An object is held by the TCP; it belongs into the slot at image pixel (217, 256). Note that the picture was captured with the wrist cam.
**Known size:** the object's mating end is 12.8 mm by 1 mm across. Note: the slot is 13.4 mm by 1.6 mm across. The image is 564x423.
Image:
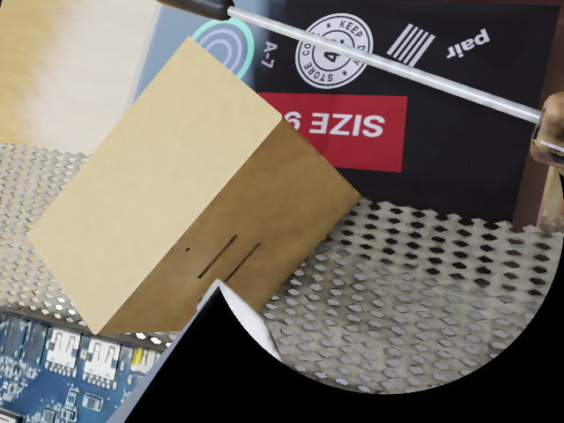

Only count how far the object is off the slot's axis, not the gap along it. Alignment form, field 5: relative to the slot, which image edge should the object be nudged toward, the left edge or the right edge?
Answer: Right edge

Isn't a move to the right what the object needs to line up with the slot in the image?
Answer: Yes

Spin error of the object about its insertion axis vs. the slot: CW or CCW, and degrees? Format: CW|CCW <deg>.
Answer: CCW 14

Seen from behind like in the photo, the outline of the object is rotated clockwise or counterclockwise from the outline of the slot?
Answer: counterclockwise

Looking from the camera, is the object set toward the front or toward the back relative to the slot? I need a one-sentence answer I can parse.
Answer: It is set toward the back.

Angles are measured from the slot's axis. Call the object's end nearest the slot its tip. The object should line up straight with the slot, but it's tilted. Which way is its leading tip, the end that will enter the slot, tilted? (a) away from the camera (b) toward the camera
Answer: a

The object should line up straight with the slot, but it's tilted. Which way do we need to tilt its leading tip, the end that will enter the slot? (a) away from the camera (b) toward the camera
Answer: b

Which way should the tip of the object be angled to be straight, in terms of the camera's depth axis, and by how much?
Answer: Toward the camera, 8°
